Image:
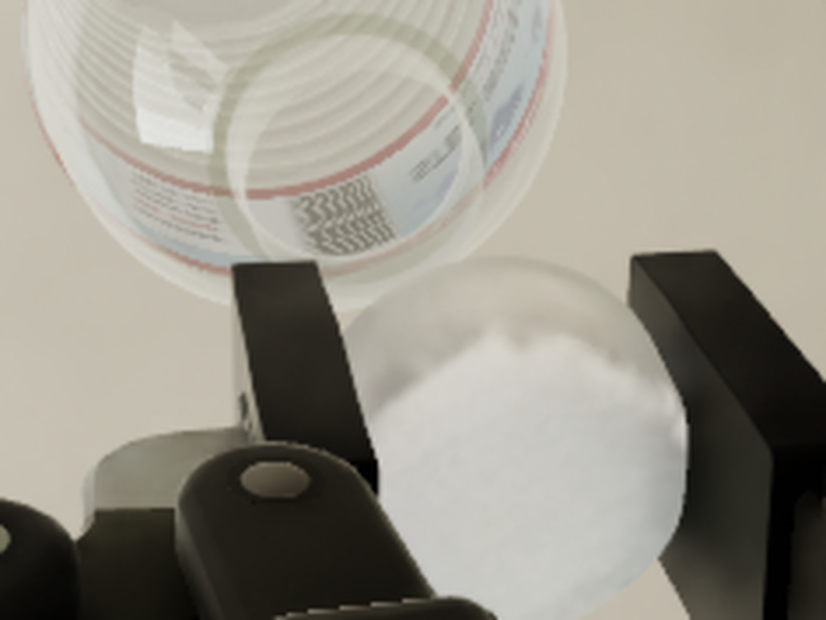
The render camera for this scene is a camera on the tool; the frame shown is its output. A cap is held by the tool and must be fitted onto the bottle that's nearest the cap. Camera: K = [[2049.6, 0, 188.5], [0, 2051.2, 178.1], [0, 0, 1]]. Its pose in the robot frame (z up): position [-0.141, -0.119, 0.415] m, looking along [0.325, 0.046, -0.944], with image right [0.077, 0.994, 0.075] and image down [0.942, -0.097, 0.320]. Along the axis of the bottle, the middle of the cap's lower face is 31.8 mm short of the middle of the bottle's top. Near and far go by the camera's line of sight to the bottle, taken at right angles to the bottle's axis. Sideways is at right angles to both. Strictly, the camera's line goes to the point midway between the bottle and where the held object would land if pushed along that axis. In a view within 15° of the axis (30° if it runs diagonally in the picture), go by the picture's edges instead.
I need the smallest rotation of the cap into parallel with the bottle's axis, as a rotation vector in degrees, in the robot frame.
[-1, -4, 0]
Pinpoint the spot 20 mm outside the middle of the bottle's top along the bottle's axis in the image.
(402, 264)
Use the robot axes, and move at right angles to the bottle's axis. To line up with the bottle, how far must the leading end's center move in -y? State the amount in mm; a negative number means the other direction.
4.3
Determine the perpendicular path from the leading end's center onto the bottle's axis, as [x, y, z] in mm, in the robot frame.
[-8.7, -4.3, 0.0]
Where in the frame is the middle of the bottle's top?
(365, 186)
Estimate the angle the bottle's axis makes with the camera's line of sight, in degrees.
21 degrees
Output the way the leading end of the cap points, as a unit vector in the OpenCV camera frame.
[-0.06, -0.39, 0.92]
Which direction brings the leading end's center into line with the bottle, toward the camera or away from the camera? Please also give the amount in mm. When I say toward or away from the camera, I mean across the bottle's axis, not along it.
toward, 9.7 mm
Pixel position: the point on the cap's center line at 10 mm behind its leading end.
(511, 480)
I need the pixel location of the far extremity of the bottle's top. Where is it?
(414, 287)
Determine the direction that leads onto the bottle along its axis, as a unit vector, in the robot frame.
[0.00, 0.00, -1.00]
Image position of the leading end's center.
(486, 414)
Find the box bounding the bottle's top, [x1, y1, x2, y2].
[245, 69, 484, 299]
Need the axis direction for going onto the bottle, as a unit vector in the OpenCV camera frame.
[-0.07, -0.32, 0.94]
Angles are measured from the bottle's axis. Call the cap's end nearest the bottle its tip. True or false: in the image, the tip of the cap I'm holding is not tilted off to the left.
True
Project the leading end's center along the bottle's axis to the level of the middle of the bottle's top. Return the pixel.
(414, 269)
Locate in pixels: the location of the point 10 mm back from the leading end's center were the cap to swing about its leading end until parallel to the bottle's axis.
(514, 471)
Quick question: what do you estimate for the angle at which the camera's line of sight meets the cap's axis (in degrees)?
32 degrees
